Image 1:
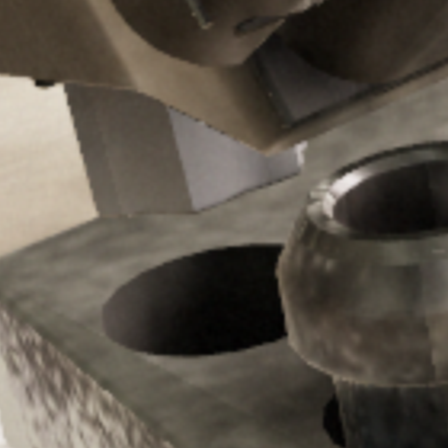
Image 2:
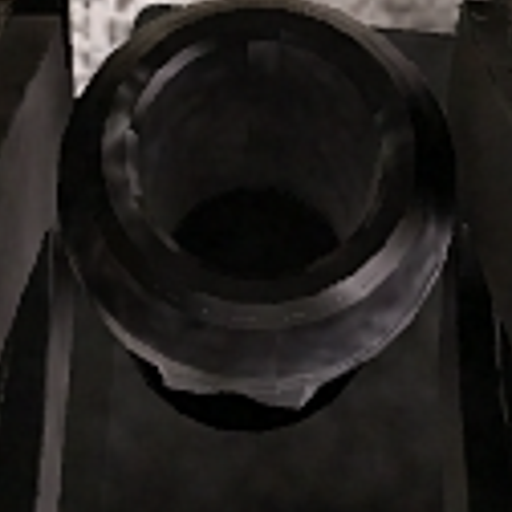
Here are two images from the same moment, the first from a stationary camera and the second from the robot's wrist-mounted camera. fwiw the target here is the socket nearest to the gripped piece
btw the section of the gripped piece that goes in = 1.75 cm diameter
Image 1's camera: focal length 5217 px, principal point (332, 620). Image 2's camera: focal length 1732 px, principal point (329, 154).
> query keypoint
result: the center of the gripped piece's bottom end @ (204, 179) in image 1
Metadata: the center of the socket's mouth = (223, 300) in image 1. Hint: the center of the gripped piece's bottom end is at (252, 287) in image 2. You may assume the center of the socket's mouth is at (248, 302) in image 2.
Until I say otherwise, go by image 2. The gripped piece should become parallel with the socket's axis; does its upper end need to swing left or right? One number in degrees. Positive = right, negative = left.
0
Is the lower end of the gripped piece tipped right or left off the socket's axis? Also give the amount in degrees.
0 degrees
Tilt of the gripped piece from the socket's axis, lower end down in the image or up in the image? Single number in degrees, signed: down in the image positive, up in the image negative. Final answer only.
8
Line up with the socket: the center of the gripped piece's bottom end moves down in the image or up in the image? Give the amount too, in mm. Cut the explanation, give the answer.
0.0 mm
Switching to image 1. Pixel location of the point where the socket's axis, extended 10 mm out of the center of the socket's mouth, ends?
(201, 176)
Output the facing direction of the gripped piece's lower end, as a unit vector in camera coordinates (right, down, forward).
[0.23, 0.91, 0.35]
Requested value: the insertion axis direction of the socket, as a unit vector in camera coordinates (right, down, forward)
[0.15, 0.87, 0.46]
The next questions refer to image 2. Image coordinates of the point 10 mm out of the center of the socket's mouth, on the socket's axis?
(249, 287)
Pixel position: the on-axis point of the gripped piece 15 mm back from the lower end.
(256, 224)
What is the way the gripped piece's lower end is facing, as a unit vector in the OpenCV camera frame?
[-0.05, 0.32, 0.95]
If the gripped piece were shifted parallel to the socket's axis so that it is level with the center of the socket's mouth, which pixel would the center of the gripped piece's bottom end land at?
(251, 302)
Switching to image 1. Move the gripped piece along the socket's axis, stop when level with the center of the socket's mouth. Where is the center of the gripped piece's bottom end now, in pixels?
(226, 299)
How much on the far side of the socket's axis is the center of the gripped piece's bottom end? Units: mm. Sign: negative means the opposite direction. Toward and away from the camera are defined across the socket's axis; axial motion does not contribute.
0.1
